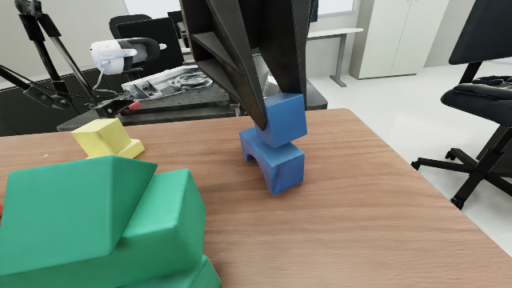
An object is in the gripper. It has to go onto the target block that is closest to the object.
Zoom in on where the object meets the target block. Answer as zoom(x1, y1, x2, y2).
zoom(180, 30, 360, 210)
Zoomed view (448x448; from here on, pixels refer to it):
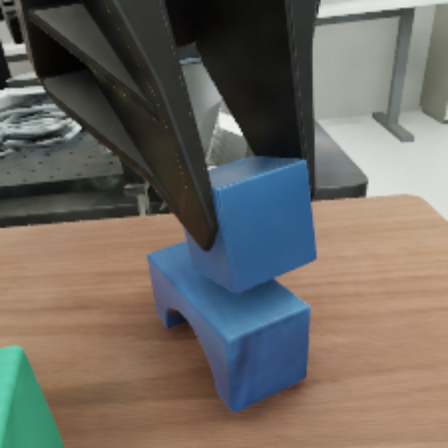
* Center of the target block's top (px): (218, 275)
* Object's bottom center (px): (252, 264)
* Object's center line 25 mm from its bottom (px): (238, 185)
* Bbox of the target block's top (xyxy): [144, 230, 313, 341]
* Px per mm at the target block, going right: 3.0
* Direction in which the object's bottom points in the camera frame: [0.22, 0.89, 0.40]
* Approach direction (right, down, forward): [0.10, 0.83, 0.54]
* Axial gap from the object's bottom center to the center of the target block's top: 6.4 mm
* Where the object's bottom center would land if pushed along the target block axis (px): (252, 282)
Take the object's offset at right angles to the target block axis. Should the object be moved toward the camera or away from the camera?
away from the camera
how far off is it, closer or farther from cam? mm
closer, 5.1 mm
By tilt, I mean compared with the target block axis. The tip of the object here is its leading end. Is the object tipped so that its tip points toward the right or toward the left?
Its tip points toward the right.
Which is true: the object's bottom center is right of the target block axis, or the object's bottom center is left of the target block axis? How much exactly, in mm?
Right, 11.0 mm
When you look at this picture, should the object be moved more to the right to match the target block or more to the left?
left
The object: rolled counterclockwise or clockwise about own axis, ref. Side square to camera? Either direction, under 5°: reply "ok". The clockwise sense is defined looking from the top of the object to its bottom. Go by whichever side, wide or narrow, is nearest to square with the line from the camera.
Counterclockwise
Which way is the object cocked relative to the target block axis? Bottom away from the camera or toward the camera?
Toward
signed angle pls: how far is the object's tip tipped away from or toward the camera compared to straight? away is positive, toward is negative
-8.5°
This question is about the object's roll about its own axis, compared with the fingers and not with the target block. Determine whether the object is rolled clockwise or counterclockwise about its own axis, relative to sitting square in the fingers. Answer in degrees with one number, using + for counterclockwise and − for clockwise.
1.3
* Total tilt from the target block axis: 11.0°
